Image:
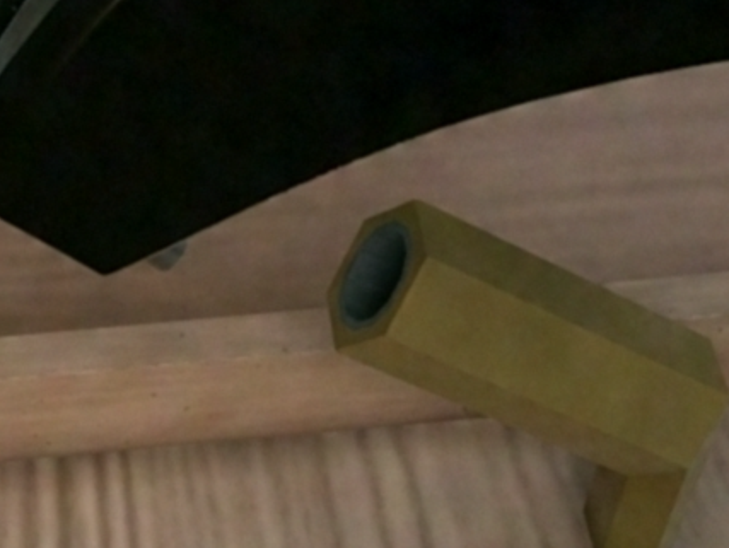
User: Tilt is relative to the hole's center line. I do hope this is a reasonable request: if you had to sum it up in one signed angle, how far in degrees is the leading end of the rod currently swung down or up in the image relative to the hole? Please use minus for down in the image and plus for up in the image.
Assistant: -9°
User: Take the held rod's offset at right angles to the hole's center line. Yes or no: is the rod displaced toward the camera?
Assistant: No
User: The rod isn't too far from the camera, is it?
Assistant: Yes, it is.
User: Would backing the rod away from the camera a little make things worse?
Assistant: Yes
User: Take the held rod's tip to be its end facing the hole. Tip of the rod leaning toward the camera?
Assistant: No
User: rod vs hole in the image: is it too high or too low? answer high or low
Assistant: low
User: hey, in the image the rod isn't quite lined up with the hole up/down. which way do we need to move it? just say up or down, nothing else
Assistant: up
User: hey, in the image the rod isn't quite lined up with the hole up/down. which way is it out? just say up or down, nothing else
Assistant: down
